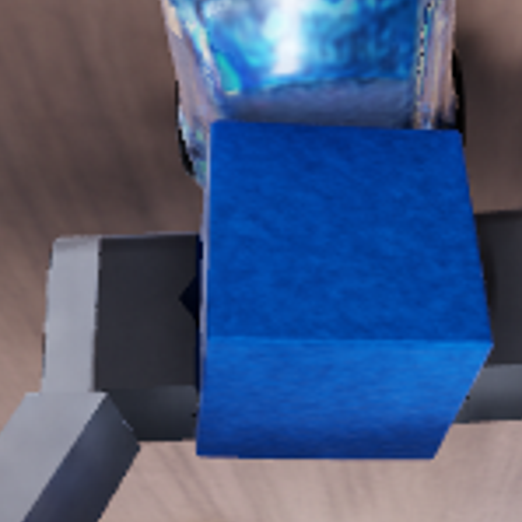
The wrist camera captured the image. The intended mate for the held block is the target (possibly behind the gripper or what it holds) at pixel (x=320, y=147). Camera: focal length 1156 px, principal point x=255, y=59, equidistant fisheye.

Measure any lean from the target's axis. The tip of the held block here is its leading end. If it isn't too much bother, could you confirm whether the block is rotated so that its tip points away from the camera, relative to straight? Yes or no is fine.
Yes
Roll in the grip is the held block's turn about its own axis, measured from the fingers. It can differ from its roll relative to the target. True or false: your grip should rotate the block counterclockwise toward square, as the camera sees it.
True
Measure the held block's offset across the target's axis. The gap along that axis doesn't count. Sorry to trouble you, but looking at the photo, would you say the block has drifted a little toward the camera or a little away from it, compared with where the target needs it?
away
